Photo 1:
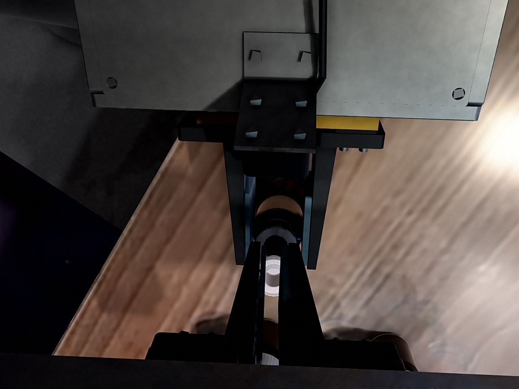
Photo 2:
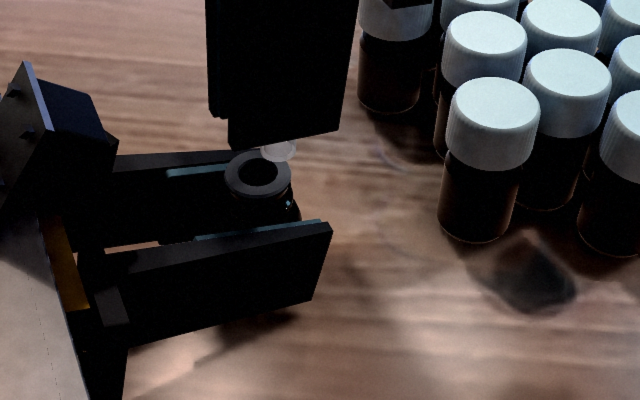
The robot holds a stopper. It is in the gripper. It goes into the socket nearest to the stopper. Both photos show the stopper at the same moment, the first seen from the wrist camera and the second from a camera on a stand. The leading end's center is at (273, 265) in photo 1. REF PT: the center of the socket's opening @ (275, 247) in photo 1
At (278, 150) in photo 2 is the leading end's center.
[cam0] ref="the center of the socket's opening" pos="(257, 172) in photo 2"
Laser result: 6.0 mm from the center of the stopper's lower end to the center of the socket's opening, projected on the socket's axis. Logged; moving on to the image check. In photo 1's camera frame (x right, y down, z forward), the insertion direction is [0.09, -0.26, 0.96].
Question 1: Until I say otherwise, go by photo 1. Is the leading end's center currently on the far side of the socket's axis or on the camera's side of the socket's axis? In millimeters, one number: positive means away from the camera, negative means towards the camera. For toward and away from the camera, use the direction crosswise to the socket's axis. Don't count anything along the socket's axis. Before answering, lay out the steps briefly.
Photo 1: leading end at (273, 265), socket at (275, 247)
Photo 2: leading end at (278, 150), socket at (257, 172)
Let g be the gap along the axis, d the offset away from photo 1's camera, and s the offset to the right in photo 1
s ≈ 0.4 mm
In photo 1 it looks 8.1 mm out along the axis: 0.37 g + 0.93 d = 8.1
In photo 2 it looks 5.6 mm out along the axis: 0.72 g + 0.17 d + 0.68 s = 5.6
Solving: g = 5.9 mm, d = 6.4 mm
=> 6.4

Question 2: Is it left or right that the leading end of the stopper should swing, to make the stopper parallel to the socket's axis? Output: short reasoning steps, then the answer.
Leading end at (273, 265)
10 mm back along its center line: (273, 275)
If it were straight, that would be at (272, 275)
The difference has a component of 1.3 px right
At about 2.38 px/mm, that's 1.3 / 2.38 = 0.5 mm
Its tail end leans asin(0.5 / 10) = 3° that way, so its leading end points left
=> Right
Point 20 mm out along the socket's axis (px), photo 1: (273, 265)
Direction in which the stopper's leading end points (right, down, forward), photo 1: [0.03, -0.28, 0.96]
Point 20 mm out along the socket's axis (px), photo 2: (254, 118)
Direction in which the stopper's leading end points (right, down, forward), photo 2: [-0.01, 0.73, 0.68]
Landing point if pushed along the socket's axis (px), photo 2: (278, 166)
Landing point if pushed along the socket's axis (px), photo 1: (274, 260)

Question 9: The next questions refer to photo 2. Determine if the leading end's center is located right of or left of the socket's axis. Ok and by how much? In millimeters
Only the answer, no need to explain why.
6.0 mm right

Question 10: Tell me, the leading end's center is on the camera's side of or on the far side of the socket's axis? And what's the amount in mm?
2.0 mm to the far side

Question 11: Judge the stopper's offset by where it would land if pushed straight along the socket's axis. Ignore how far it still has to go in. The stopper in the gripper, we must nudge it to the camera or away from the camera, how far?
To the camera, 2.0 mm.
